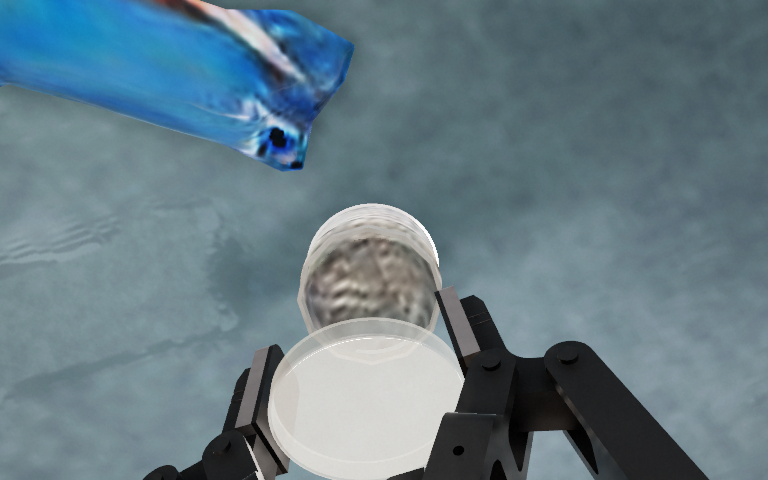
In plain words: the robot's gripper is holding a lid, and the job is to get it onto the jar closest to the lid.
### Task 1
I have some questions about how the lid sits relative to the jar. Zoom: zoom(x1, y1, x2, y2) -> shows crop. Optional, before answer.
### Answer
zoom(160, 40, 600, 480)
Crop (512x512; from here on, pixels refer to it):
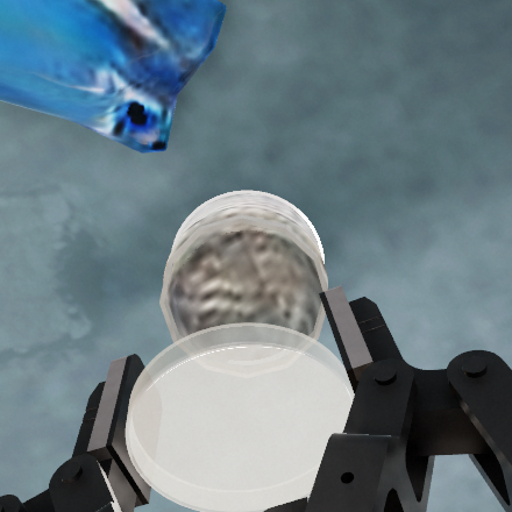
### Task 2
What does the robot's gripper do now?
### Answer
Tilt the lid's tail end 6° left and 13° to the near side, pivoting on its leading end. Shift the lid 17.3 mm to the near side. Then guide it straight on.
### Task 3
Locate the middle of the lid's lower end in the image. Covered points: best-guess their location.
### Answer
(243, 414)
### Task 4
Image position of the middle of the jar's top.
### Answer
(244, 300)
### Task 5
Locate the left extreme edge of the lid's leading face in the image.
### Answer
(128, 415)
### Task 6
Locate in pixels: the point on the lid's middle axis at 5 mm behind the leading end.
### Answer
(244, 429)
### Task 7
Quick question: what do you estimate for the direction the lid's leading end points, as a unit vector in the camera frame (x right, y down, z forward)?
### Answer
[-0.08, -0.48, 0.88]
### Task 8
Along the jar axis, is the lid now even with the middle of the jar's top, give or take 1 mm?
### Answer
no
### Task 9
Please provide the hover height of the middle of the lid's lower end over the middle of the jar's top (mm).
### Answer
36.9
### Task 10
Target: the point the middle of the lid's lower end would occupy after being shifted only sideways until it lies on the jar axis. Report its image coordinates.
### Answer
(240, 353)
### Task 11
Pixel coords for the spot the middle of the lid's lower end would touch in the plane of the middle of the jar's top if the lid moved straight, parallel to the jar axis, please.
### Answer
(246, 352)
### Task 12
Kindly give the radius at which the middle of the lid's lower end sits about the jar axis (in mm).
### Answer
17.4
